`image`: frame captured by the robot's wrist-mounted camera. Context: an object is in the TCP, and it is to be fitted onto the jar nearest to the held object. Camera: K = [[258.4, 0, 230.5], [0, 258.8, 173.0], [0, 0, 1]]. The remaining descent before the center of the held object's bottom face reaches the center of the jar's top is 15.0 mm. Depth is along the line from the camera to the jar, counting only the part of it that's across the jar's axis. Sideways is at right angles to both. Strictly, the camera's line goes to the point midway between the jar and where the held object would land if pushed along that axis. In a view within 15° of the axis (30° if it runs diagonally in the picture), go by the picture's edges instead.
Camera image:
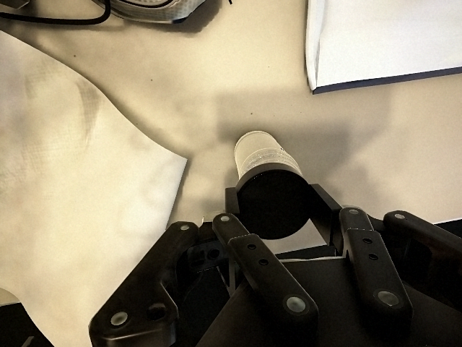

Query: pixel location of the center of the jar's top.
(274,188)
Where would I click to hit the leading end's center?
(270,197)
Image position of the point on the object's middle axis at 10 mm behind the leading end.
(273,204)
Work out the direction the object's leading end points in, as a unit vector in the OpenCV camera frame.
[-0.05, -0.38, 0.92]
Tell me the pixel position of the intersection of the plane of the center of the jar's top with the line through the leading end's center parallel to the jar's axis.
(266,188)
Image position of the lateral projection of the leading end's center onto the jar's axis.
(279,197)
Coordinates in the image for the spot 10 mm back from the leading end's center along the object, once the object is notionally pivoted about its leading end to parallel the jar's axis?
(273,204)
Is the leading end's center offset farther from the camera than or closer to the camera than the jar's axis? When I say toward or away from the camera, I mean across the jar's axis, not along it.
Closer
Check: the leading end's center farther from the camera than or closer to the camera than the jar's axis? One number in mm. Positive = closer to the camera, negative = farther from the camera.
3
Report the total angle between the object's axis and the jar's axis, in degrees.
3
